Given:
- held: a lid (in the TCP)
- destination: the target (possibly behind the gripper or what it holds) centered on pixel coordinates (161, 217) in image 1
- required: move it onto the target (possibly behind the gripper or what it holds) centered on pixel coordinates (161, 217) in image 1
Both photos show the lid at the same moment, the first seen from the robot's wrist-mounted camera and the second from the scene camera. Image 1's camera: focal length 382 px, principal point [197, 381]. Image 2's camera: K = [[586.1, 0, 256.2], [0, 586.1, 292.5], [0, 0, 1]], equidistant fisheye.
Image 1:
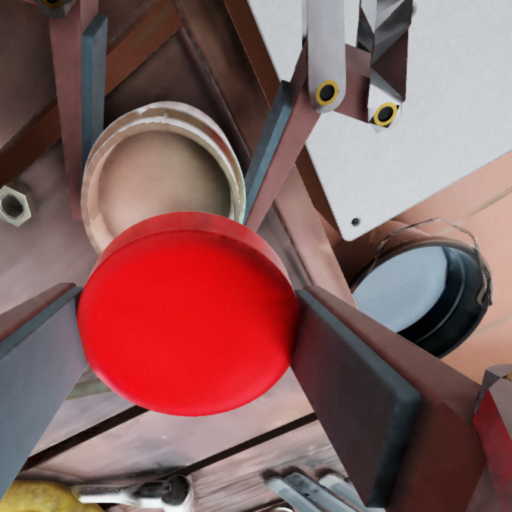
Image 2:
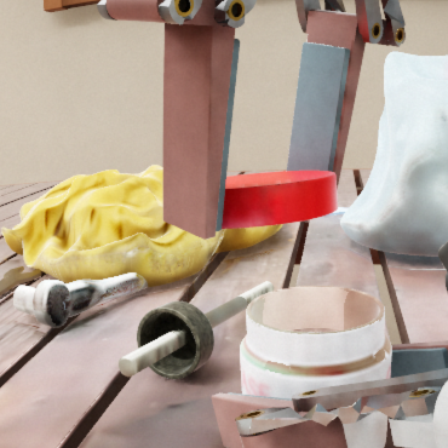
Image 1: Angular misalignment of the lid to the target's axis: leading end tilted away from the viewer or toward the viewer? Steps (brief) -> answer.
Leading end at [190, 315]
10 mm back along its center line: [189, 336]
If it were straight, that would be at [189, 334]
The difference has a component of 2.3 px away from the viewer
At about 3.36 px/mm, that's 2.3 / 3.36 = 0.7 mm
Its back end leans asin(0.7 / 10) = 4° that way, so its leading end points toward the viewer
Answer: Toward

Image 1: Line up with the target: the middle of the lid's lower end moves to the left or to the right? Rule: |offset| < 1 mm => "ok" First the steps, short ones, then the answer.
Leading end at [190, 315], target at [161, 217]
Gap along the axis ≈ 34.5 mm
Pushed straight on, it lands at [191, 268]
Its miss has a component of 36.9 px to the right
Scale that way ≈ 3.01 px/mm
Offset = 36.9 / 3.01 = 12.3 mm
Answer: Left

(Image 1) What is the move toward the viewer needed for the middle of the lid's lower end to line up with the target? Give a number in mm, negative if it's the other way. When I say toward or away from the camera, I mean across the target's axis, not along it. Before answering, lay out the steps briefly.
Image 1: leading end at [190, 315], target at [161, 217]
Image 2: leading end at [259, 213], target at [315, 306]
Let g be the gap along the axis, d the offset away from image 1's camera, and s the offset to the right in image 1
s ≈ 12.3 mm
In image 1 it looks 21.5 mm out along the axis: 0.27 g + 0.95 d - 0.16 s = 21.5
In image 2 it looks 33.0 mm out along the axis: 0.94 g + 0.25 d - 0.25 s = 33.0
Solving: g = 34.4 mm, d = 14.9 mm
Answer: 14.9

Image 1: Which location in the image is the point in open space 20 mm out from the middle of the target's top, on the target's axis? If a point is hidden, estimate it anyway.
[155, 237]

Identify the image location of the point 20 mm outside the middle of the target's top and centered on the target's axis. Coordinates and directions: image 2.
[314, 253]

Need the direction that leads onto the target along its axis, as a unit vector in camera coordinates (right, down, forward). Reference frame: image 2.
[0.05, 0.95, 0.32]

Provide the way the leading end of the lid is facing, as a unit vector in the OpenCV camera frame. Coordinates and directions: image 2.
[0.09, 0.96, 0.27]

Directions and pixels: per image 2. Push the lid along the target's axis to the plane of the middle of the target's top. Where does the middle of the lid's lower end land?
[263, 305]

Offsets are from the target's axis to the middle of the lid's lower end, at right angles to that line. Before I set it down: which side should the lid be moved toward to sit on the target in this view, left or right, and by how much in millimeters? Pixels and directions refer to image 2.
Right, 19.1 millimeters

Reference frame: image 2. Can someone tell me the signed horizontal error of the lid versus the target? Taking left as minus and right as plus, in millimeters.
-19.1 mm
